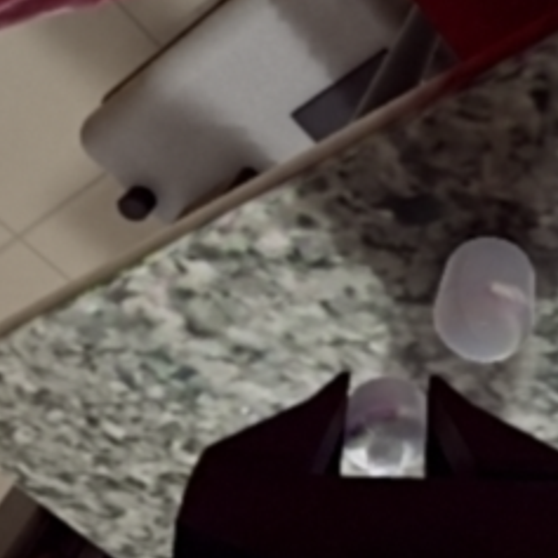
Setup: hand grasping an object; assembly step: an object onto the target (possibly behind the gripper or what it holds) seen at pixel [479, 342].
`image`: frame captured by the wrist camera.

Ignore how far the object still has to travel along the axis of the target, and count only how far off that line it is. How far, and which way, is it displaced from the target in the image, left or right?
21.9 mm left

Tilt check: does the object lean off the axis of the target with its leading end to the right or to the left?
Left

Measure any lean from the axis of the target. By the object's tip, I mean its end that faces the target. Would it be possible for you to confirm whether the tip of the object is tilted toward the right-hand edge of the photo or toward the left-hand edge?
It is tilted toward the left-hand edge.

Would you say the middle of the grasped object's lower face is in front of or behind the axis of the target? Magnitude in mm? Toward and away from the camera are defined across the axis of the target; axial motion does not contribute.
Behind, 17.4 mm

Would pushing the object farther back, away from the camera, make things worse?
Yes
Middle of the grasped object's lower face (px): [386, 405]
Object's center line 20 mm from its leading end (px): [384, 466]
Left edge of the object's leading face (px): [345, 402]
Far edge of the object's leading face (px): [382, 435]
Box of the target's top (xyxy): [450, 320, 509, 363]
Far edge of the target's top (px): [474, 362]
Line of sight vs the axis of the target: 47 degrees
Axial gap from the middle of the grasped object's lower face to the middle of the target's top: 13.8 mm
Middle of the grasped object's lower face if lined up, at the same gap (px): [473, 380]
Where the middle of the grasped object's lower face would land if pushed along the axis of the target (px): [397, 366]
